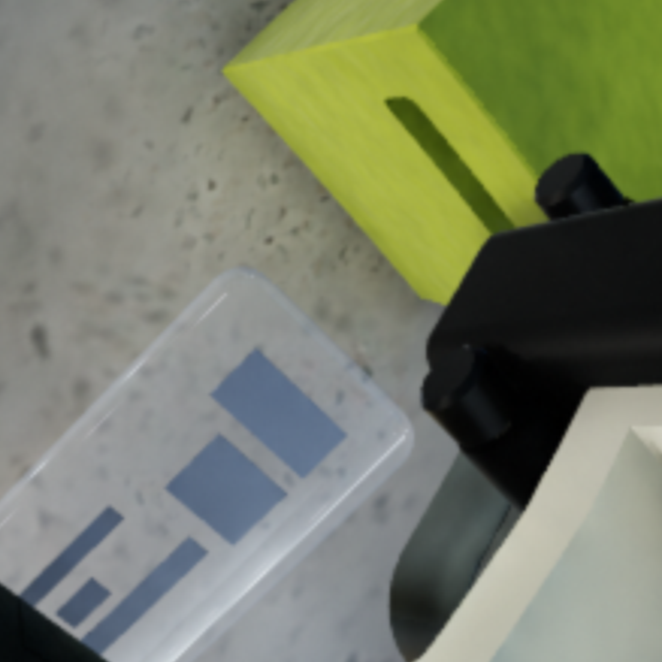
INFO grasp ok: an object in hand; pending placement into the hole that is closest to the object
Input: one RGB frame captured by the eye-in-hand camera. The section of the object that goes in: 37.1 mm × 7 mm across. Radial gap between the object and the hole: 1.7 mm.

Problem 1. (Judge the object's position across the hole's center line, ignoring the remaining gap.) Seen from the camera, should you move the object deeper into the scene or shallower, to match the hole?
Deeper

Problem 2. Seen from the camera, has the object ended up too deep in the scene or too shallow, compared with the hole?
Too shallow

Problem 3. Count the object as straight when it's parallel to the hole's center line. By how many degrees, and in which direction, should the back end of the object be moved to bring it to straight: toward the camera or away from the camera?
10°, toward the camera
